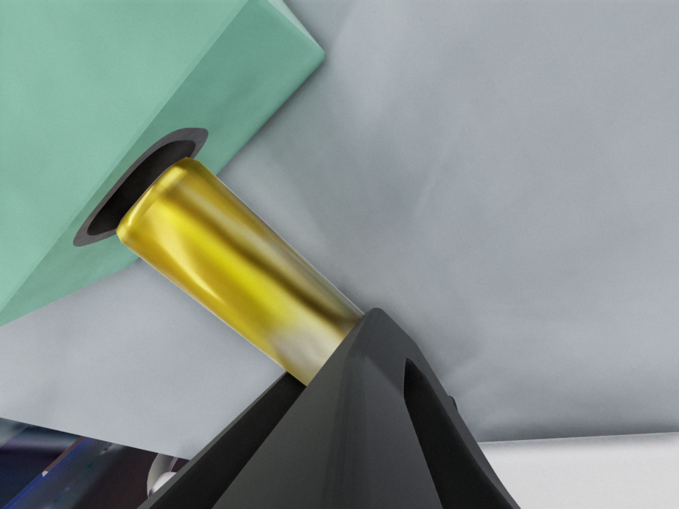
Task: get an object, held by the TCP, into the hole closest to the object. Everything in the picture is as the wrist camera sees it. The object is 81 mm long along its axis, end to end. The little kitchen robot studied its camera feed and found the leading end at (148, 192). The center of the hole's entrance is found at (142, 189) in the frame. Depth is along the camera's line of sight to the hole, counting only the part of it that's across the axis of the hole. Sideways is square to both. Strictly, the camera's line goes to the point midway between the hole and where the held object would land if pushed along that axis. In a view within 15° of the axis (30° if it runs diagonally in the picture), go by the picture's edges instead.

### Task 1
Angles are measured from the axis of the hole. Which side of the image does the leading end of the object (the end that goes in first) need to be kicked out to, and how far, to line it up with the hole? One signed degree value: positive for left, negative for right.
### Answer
-7°
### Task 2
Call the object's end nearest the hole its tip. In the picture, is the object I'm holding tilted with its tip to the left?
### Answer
Yes
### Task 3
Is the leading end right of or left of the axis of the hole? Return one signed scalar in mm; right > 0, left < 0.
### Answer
0.4
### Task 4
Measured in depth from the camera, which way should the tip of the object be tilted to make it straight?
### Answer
Away from the camera
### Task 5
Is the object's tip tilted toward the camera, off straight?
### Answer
Yes.
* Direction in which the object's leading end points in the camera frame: [-0.68, -0.66, -0.32]
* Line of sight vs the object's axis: 83°
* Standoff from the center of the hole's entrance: 1.1 mm
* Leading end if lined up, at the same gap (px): (146, 193)
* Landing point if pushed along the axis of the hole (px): (144, 187)
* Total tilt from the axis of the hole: 13°
